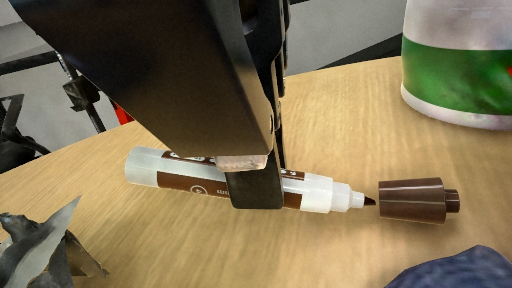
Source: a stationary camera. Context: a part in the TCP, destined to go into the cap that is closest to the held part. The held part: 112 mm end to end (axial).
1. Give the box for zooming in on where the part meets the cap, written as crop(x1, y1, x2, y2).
crop(290, 160, 390, 260)
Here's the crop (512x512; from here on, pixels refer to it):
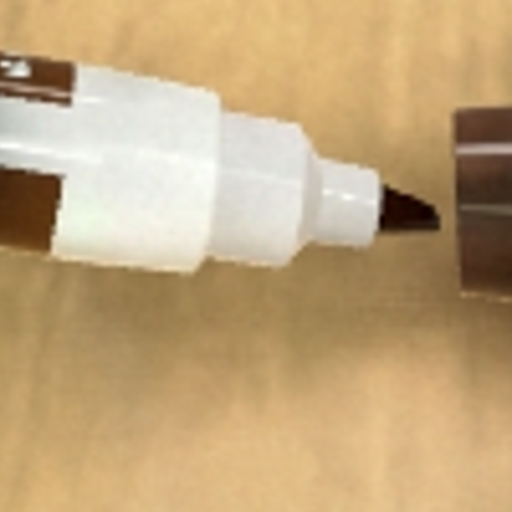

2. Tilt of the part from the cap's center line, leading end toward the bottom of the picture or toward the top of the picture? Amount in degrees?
Down, 8°

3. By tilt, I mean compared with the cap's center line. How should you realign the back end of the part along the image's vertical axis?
Tilt it down

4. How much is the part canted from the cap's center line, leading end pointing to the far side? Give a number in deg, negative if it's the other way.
17

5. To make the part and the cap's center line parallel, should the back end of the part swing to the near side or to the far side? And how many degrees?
Far side, 17°

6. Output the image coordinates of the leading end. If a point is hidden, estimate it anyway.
(446, 222)

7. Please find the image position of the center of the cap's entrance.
(456, 201)

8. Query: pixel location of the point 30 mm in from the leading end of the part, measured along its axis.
(94, 165)

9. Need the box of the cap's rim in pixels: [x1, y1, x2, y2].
[452, 118, 460, 284]

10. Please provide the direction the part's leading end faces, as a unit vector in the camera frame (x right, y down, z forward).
[0.98, 0.14, -0.11]

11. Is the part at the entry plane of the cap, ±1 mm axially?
Yes

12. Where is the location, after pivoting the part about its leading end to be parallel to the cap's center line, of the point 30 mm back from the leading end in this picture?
(98, 212)

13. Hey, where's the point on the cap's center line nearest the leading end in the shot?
(445, 201)

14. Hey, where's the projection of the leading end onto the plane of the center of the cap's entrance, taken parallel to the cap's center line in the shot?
(457, 222)
